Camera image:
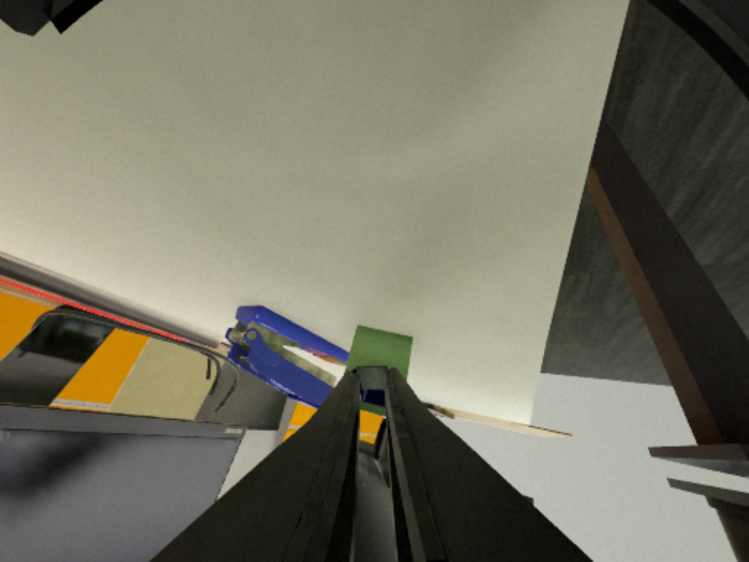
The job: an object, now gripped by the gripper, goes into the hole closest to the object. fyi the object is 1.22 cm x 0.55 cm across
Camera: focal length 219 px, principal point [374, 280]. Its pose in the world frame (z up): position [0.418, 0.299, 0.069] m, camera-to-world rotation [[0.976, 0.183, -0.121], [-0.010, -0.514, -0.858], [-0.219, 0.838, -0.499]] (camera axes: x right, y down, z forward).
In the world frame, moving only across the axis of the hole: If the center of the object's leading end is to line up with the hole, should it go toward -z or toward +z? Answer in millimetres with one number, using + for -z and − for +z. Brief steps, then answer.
Move to the right ≈ 2.8 mm, along [0.98, 0.00, -0.22]
Move toward the bottom of the picture ≈ -0.3 mm, along [0.22, 0.00, 0.98]
z: 2.8 × -0.22 + -0.3 × 0.98 = -0.9 mm
=> 0.9
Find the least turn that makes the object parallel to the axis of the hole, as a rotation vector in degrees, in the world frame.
[9, 0, -2]
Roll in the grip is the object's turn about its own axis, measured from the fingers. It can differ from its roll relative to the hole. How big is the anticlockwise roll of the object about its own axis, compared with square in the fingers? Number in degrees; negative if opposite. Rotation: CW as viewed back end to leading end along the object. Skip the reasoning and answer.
-1
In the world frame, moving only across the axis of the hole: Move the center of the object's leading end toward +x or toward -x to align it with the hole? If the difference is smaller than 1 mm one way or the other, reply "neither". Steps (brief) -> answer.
Move to the right ≈ 2.8 mm, along [0.98, 0.00, -0.22]
Move toward the bottom of the picture ≈ -0.3 mm, along [0.22, 0.00, 0.98]
x: 2.8 × 0.98 + -0.3 × 0.22 = 2.7 mm
=> +x
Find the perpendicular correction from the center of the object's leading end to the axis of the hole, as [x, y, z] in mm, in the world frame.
[2.7, 0.0, -0.9]
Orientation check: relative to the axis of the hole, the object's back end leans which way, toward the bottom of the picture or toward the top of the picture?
Up
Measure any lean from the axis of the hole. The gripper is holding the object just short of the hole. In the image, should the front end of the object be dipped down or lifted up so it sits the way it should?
up
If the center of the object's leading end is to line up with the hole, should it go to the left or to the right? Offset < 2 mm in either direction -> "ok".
Right
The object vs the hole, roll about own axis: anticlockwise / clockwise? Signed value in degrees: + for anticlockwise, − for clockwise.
13
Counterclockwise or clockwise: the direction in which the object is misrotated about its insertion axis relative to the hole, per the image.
counterclockwise
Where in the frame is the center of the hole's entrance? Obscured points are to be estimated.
[378, 394]
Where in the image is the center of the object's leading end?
[373, 394]
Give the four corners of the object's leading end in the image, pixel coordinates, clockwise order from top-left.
[361, 388], [385, 388], [385, 400], [360, 400]
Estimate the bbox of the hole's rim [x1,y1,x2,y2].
[362, 382, 394, 407]
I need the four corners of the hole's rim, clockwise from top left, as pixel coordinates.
[366, 382], [394, 389], [391, 407], [362, 400]
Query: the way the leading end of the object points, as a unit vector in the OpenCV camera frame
[0.01, 0.64, 0.77]
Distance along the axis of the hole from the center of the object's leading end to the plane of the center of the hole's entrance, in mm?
Unclear from nearly end-on: roughly 4 to 19 mm. A side view would settle it.
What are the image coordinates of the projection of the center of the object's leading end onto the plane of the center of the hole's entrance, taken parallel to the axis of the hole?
[373, 395]
